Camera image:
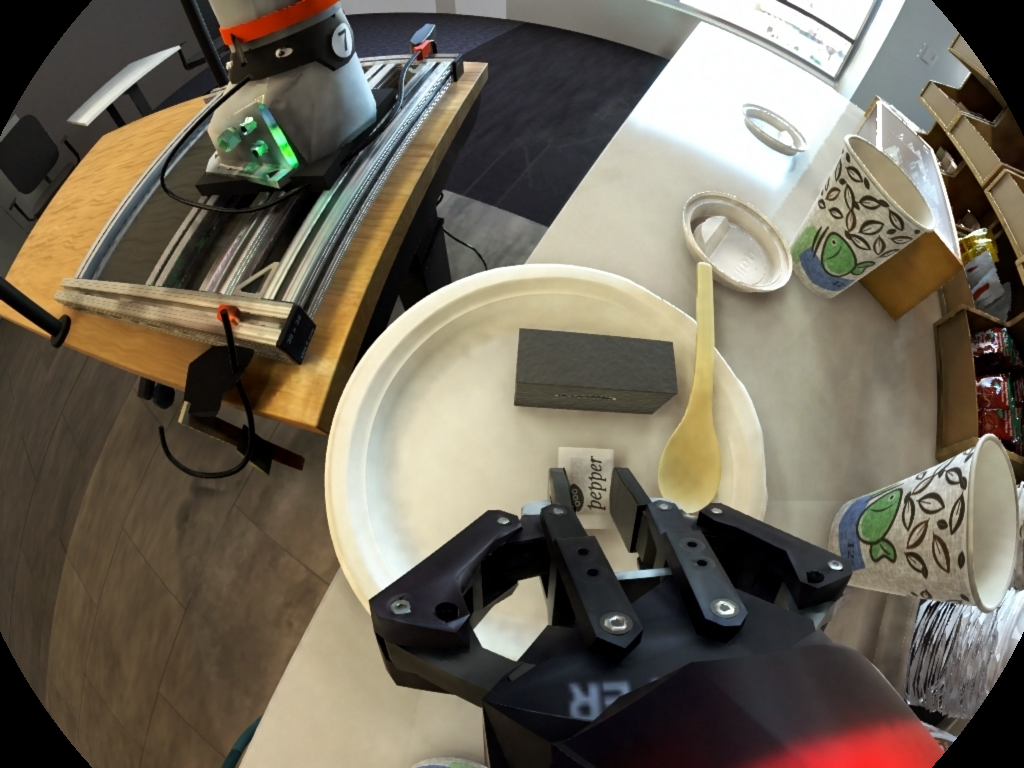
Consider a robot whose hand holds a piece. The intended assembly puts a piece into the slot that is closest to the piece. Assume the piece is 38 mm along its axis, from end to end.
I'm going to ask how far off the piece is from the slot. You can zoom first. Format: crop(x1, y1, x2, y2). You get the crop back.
crop(500, 370, 680, 550)
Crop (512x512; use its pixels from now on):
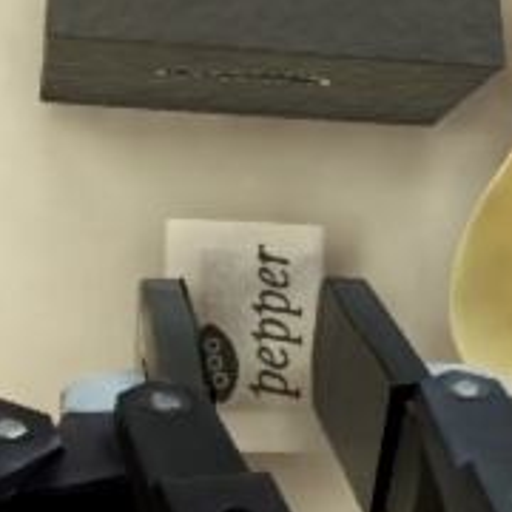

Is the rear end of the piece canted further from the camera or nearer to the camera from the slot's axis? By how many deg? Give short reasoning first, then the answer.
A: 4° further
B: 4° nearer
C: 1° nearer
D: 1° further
If it were straight, the piece would be seen about 78° from end-on
It's seen about 74° from end-on
Its rear end leans 78 - 74 = 4° nearer to the camera, so its leading end points further from the camera
=> B

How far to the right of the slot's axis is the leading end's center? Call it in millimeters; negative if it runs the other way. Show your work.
Leading end at [246, 222], slot at [245, 75]
Gap along the axis ≈ 23.6 mm
Pushed straight in, it lands at [247, 87]
Its miss has a component of 2.3 px to the right
Scale that way ≈ 5.88 px/mm
Offset = 2.3 / 5.88 = 0.4 mm
=> 0.4

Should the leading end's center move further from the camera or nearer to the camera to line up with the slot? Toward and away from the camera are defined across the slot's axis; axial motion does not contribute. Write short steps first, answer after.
Leading end at [246, 222], slot at [245, 75]
Gap along the axis ≈ 23.6 mm
Pushed straight in, it lands at [247, 87]
Its miss has a component of 12.2 px further from the camera
Scale that way ≈ 1.92 px/mm
Offset = 12.2 / 1.92 = 6.4 mm
=> Nearer

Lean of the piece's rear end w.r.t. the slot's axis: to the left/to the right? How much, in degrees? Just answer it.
Right, 1°

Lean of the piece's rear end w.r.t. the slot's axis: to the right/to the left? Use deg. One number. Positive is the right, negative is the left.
1
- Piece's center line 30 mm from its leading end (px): [243, 402]
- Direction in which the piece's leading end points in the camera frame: [0.06, -0.90, 0.42]
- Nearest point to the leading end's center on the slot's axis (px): [244, 214]
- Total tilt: 4°
